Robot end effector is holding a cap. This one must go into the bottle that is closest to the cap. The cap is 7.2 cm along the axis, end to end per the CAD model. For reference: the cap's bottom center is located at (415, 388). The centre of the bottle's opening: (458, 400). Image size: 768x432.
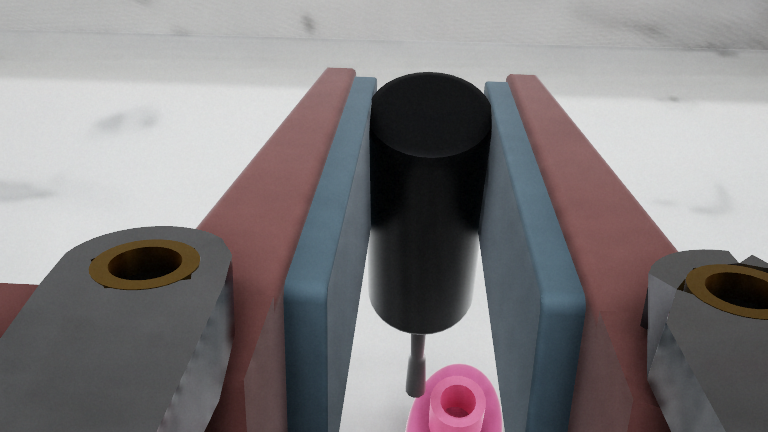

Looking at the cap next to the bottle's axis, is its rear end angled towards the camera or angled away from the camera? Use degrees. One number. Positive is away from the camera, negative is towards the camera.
1

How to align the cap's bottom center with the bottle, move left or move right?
right

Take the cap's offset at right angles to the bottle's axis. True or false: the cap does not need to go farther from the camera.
False

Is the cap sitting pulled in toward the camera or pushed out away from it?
Pulled in toward the camera, 2 mm.
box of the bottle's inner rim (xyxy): [440, 384, 476, 417]
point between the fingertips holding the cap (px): (427, 150)
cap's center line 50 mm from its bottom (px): (424, 225)
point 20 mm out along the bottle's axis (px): (464, 352)
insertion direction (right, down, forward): [0.01, 0.62, 0.78]
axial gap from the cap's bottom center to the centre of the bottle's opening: 8 mm
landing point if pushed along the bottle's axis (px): (414, 405)
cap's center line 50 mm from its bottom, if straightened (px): (421, 230)
